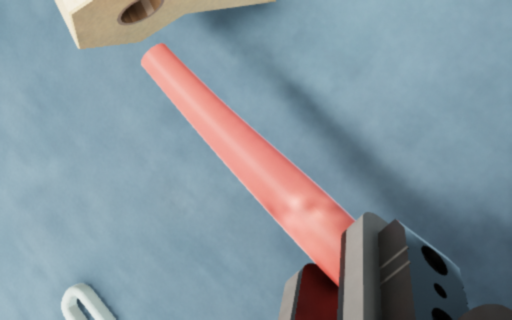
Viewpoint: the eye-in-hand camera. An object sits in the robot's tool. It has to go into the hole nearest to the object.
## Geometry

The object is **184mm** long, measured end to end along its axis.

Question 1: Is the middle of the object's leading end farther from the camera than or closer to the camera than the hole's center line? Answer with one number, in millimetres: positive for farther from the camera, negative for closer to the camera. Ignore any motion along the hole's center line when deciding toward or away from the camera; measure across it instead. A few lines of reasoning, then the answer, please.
Leading end at (153, 54), hole at (140, 10)
Gap along the axis ≈ 10.4 mm
Pushed straight in, it lands at (135, 18)
Its miss has a component of 5.6 px farther from the camera
Scale that way ≈ 1.7 px/mm
Offset = 5.6 / 1.7 = 3.3 mm
So: 3.3
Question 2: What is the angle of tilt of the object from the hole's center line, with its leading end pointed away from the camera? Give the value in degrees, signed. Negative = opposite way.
7
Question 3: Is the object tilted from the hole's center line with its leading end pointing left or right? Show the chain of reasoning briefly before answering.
Leading end at (153, 54)
50 mm back along its center line: (288, 201)
If it were straight, that would be at (242, 234)
The difference has a component of 55.3 px right
At about 4.18 px/mm, that's 55.3 / 4.18 = 13.2 mm
Its rear end leans asin(13.2 / 50) = 15° that way, so its leading end points left
So: Left
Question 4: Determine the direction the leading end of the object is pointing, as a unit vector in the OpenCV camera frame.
[-0.67, -0.72, 0.17]
